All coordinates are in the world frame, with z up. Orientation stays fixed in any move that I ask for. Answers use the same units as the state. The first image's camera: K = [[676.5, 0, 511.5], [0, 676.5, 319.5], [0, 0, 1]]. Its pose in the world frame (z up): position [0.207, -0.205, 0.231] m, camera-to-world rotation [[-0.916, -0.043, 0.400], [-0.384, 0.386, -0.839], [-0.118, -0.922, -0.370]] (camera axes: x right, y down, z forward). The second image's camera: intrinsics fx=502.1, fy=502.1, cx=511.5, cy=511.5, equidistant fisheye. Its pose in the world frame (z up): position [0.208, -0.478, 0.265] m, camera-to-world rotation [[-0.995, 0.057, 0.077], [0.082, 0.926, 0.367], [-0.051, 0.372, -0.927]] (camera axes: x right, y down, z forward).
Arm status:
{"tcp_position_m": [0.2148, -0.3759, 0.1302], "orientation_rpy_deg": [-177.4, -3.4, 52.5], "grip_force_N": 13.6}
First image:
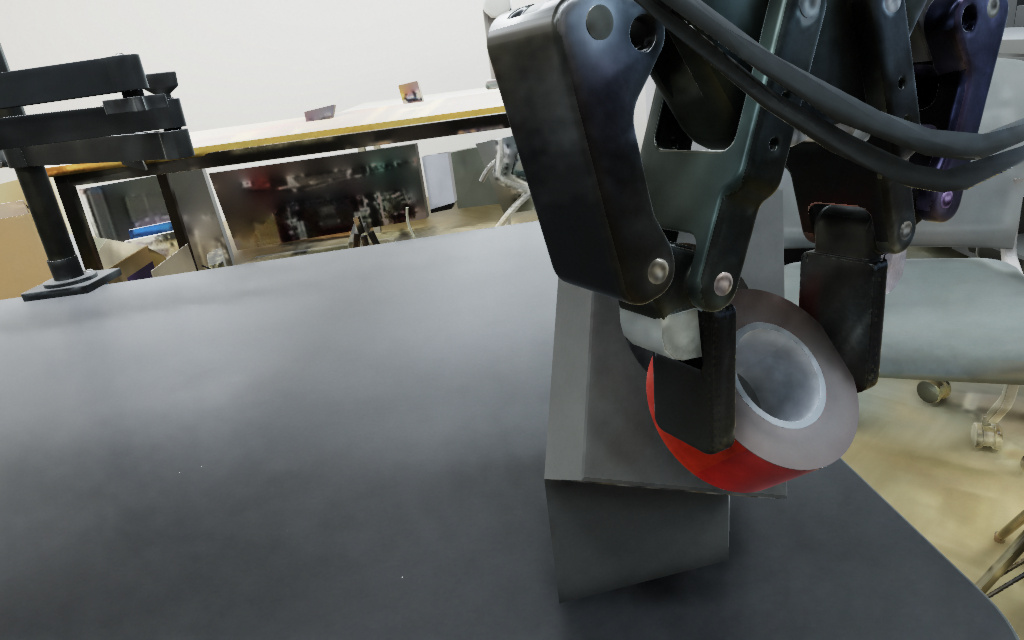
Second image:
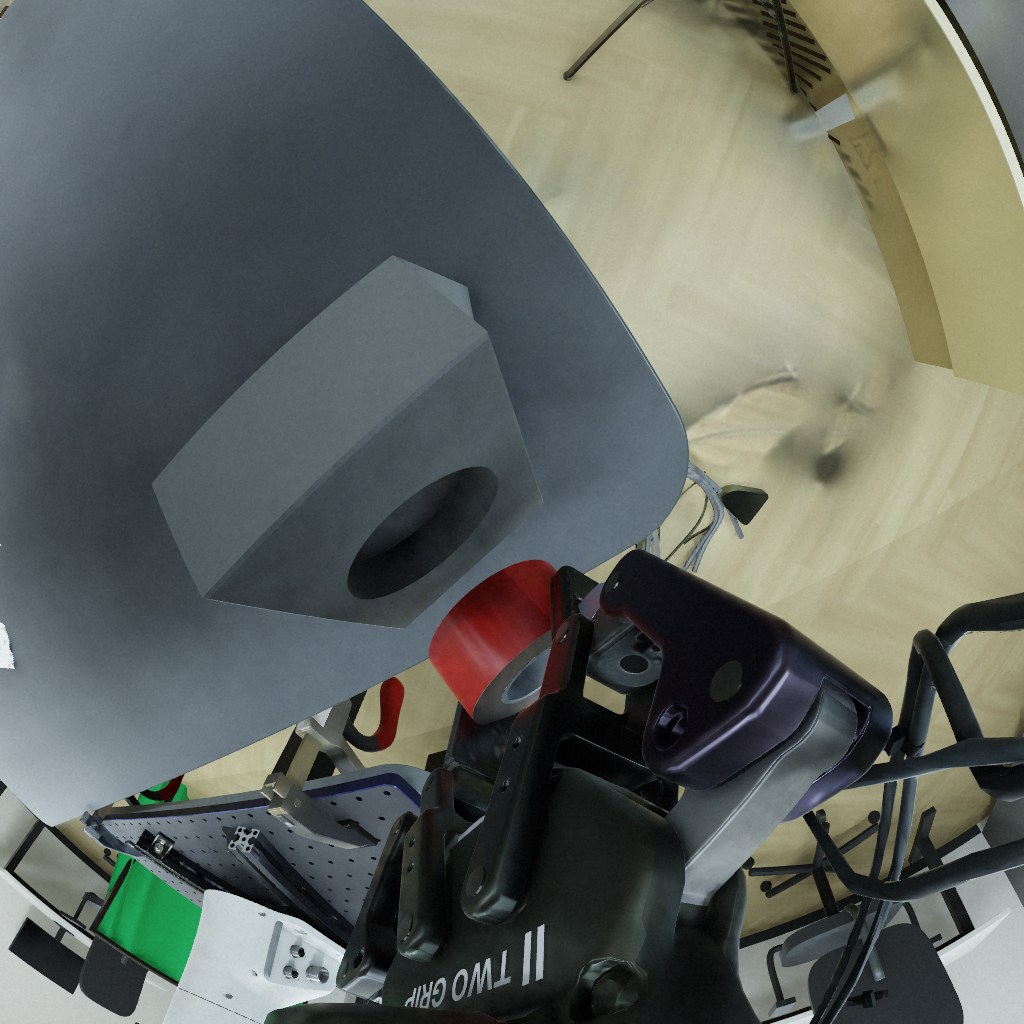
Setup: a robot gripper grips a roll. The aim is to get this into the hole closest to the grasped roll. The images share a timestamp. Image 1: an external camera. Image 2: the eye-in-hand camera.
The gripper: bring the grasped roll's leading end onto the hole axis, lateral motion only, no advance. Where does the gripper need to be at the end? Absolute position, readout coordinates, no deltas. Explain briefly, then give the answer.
Now at [0.2148, -0.3759, 0.1302]
Move by [-0.0008, -0.0216, 0.0246]
x: 0.2148 - 0.0008 = 0.2140
y: -0.3759 - 0.0216 = -0.3975
z: 0.1302 + 0.0246 = 0.1548
Answer: [0.2140, -0.3975, 0.1548]
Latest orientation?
[-177.4, -3.4, 52.5]
